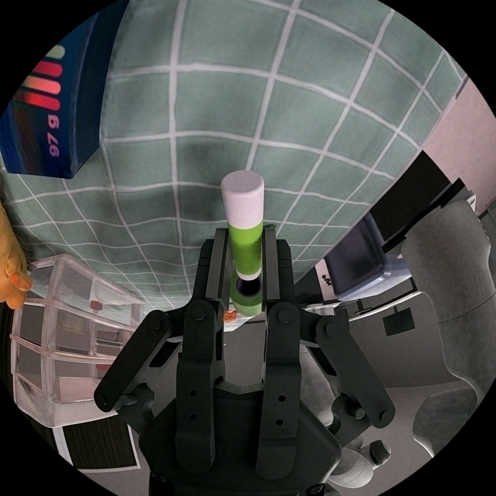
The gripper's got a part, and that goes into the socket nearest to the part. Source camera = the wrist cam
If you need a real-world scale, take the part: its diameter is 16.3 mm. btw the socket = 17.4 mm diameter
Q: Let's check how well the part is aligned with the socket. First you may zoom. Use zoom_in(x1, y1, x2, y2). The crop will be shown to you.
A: zoom_in(190, 200, 310, 320)
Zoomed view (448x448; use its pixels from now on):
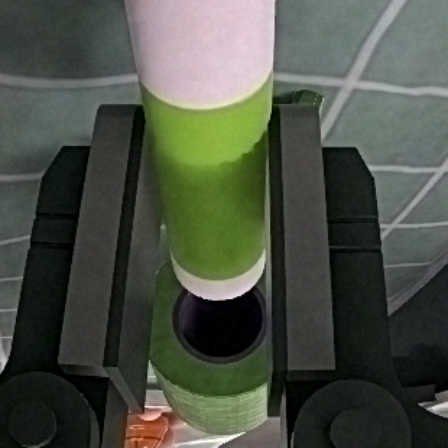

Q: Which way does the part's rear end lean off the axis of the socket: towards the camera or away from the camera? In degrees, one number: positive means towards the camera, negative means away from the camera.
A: -5.0

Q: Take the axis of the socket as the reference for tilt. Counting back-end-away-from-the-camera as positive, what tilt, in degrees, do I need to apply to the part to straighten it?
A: -5.0 degrees

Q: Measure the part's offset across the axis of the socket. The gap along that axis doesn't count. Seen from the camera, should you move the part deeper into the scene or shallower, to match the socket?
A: Shallower

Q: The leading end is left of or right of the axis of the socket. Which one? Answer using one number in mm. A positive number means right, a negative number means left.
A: 0.3

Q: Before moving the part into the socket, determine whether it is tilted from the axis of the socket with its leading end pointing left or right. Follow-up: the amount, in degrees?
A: Right, 0.6°
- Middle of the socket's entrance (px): (220, 317)
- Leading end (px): (218, 260)
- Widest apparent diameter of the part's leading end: 93 px
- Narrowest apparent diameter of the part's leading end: 81 px
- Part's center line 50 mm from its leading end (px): (204, 62)
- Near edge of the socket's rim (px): (222, 357)
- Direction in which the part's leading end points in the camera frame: [0.04, 0.57, 0.82]
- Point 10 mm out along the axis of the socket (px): (219, 301)
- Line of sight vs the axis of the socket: 18.5°
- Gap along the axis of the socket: 25.7 mm
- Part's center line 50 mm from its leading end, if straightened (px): (210, 90)
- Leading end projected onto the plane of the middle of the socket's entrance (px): (221, 308)
